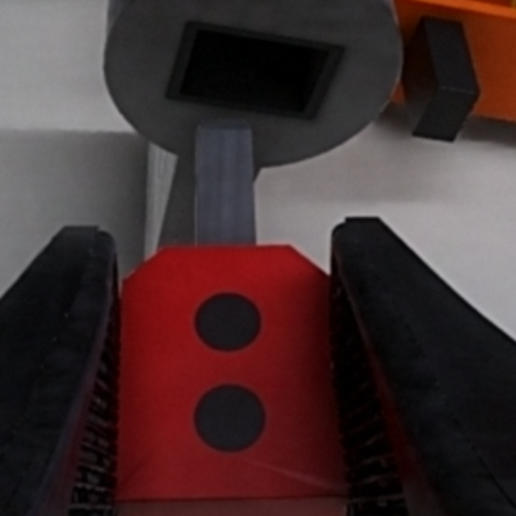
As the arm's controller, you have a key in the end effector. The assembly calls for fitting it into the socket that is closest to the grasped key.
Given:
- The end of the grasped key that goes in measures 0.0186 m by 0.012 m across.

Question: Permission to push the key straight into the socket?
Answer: Not yet. Roll the key 14.3 deg clockwise, as seen from its tail end. Shift the key 4.8 mm to the right and 1.1 mm toward the viewer. Then push it straight in.
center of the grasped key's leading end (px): (223, 120)
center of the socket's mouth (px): (253, 72)
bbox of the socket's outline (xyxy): [178, 28, 331, 113]
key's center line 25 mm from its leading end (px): (226, 264)
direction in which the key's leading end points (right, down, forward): [-0.02, -0.73, 0.68]
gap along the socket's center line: 8.7 mm
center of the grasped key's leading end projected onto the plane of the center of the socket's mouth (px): (222, 79)
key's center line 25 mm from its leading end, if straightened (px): (228, 260)
